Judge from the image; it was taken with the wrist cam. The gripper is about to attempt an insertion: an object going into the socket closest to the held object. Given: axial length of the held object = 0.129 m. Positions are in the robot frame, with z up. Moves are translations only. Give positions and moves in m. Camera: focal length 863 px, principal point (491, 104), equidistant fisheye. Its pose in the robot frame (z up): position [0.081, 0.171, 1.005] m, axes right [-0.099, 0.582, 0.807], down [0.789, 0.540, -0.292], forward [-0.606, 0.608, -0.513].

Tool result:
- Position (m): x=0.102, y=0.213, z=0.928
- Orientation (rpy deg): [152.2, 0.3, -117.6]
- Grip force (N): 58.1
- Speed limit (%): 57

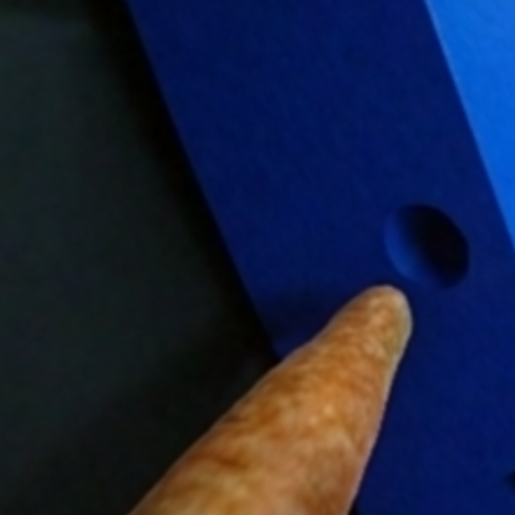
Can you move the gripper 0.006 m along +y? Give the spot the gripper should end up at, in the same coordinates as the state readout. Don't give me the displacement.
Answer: x=0.102, y=0.219, z=0.928
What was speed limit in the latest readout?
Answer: 57%
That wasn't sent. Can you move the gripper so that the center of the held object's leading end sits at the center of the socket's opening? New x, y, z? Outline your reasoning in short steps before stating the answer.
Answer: Now at x=0.102, y=0.213, z=0.928
Move by x=-0.006, y=-0.001, z=0.006
x: 0.102 - 0.006 = 0.096
y: 0.213 - 0.001 = 0.212
z: 0.928 + 0.006 = 0.934
So: x=0.096, y=0.212, z=0.934
